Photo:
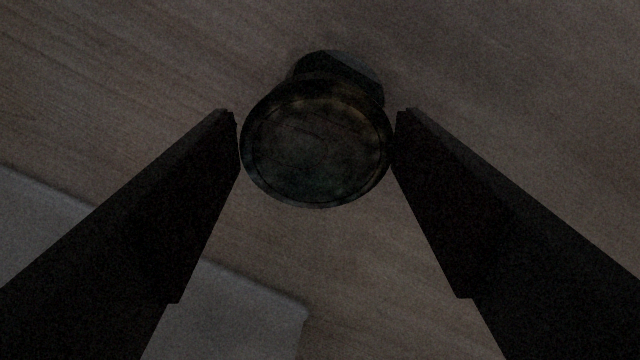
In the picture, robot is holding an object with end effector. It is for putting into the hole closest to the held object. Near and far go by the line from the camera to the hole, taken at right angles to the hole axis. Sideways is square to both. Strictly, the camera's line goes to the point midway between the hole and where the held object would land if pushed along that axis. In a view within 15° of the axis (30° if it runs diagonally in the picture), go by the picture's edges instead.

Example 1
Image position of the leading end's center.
(317, 130)
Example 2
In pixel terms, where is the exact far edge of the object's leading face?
(297, 174)
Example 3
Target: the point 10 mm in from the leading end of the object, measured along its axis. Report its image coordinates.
(317, 146)
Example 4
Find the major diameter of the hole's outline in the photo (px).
106
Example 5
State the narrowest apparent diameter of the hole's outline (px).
96
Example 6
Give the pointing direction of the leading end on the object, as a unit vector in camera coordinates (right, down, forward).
[-0.02, -0.64, 0.77]
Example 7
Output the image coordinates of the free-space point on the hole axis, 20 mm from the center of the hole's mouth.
(320, 127)
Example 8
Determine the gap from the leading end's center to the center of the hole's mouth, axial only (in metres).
0.0275
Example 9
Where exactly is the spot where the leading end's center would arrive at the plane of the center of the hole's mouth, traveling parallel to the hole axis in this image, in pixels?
(332, 98)
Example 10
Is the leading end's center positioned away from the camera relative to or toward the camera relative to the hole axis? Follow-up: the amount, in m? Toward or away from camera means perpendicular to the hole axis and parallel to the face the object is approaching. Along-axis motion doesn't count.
0.0028 m toward
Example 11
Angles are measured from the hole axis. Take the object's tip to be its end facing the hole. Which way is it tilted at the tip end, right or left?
left
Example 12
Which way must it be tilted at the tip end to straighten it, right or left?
right
